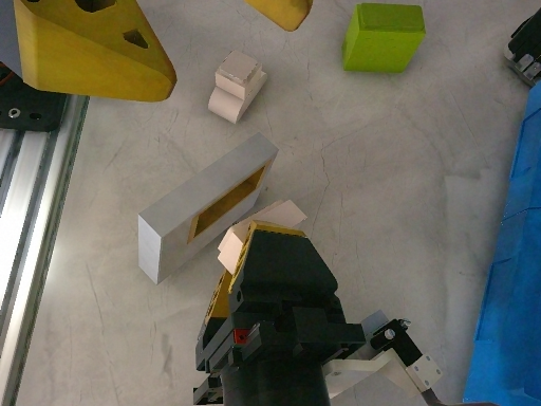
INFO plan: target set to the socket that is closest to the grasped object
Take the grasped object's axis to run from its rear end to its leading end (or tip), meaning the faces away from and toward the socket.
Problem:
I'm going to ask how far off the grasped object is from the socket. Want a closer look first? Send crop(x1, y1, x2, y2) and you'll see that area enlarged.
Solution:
crop(150, 110, 300, 260)
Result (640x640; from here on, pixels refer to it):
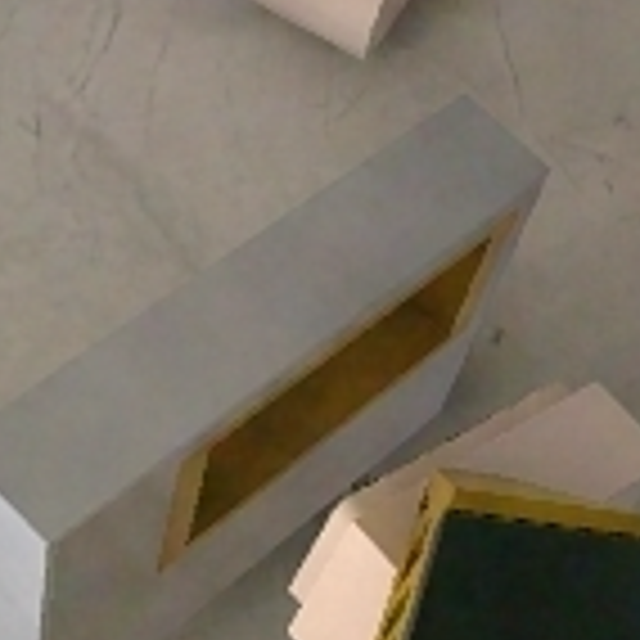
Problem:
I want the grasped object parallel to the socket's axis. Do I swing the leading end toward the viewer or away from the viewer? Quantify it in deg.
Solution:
Toward, 4 degrees
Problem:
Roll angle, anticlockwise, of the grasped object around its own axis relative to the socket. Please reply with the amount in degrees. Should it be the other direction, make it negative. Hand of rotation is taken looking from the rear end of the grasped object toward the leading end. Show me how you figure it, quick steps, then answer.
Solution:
Across its leading end, its midline runs from (309, 549) to (533, 420)
Matched to the socket, that would run from (299, 572) to (547, 397)
So it's rolled about 14° clockwise
=> -14
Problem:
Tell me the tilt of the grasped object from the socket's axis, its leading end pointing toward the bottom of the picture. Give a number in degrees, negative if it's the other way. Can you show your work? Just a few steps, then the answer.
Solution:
Leading end at (429, 480)
10 mm back along its center line: (468, 522)
If it were straight, that would be at (471, 520)
The difference has a component of 3.4 px toward the bottom of the picture
At about 5.86 px/mm, that's 3.4 / 5.86 = 0.6 mm
Its rear end leans asin(0.6 / 10) = 3° that way, so its leading end points toward the top of the picture
=> -3
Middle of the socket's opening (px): (341, 387)
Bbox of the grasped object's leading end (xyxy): [283, 374, 564, 595]
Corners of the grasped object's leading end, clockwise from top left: (338, 501), (564, 374), (504, 464), (283, 595)
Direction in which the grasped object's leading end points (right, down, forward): [-0.67, -0.70, 0.25]
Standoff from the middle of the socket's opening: 21.2 mm
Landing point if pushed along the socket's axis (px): (343, 397)
